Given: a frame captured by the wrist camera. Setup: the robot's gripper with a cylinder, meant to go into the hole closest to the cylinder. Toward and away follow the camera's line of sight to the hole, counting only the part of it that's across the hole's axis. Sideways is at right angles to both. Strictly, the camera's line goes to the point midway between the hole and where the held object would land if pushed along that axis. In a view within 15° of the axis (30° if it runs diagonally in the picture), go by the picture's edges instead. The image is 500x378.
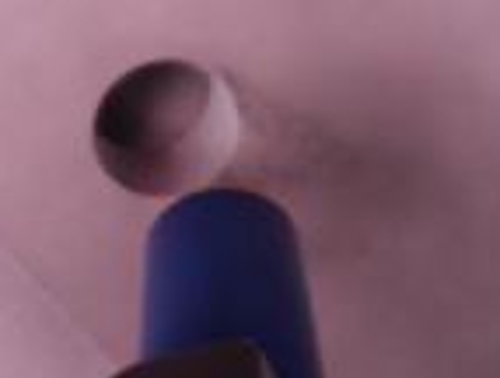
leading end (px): (223, 253)
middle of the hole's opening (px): (166, 130)
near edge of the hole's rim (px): (136, 67)
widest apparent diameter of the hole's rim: 146 px
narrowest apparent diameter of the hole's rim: 132 px
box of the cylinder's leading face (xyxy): [143, 185, 301, 315]
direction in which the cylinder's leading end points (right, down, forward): [-0.02, -0.45, 0.90]
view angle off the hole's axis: 24.2°
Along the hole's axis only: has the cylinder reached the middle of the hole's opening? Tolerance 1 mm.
no
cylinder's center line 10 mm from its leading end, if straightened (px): (248, 306)
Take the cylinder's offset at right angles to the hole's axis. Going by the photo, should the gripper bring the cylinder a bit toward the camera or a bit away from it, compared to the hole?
A bit toward the camera, 5.2 mm.
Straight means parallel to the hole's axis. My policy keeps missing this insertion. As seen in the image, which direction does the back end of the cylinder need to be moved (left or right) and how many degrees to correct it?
Right, 12.6 degrees
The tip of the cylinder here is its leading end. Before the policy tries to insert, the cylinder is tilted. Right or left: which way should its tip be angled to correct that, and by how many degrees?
Left, 12.6 degrees
